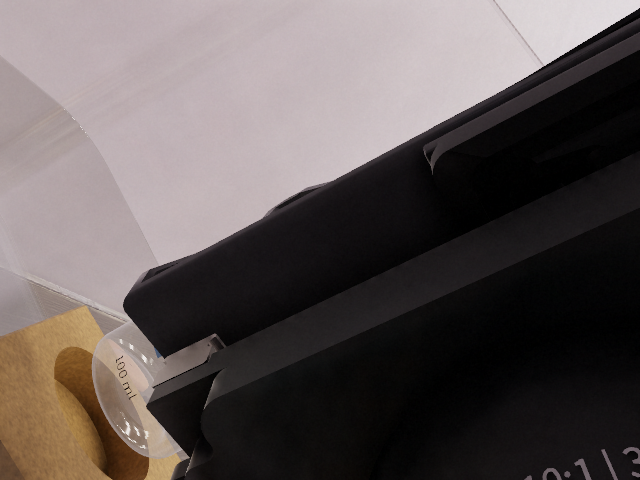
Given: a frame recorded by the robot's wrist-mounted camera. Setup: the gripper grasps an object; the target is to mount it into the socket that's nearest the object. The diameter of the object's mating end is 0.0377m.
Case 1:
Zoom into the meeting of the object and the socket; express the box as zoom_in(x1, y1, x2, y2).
zoom_in(0, 240, 240, 480)
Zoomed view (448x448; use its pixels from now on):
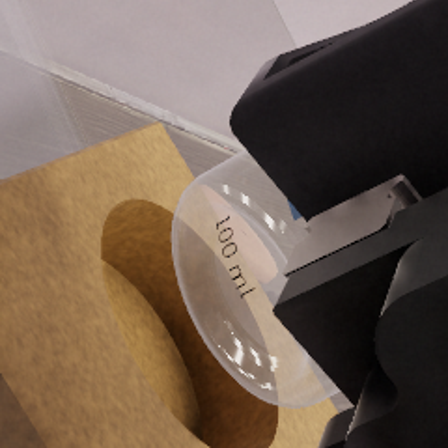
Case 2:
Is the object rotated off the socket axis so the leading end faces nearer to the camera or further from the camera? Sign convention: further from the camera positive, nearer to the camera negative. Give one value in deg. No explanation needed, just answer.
7.6
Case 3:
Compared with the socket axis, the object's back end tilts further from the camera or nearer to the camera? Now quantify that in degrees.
Nearer, 7.6 degrees
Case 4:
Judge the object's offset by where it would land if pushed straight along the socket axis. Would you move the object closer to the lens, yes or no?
No
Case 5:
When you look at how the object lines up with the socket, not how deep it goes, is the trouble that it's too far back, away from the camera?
No
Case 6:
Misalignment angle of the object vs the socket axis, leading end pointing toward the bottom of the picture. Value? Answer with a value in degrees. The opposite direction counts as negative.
-1.8
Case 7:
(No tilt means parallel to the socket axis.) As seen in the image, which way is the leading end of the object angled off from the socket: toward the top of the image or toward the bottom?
top
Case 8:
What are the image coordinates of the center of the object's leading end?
(248, 293)
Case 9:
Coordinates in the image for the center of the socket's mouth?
(195, 324)
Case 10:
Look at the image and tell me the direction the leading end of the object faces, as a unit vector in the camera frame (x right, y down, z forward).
[-0.86, 0.49, 0.13]
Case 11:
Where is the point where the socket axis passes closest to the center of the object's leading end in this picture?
(252, 290)
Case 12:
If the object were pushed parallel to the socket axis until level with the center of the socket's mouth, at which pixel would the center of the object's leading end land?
(191, 327)
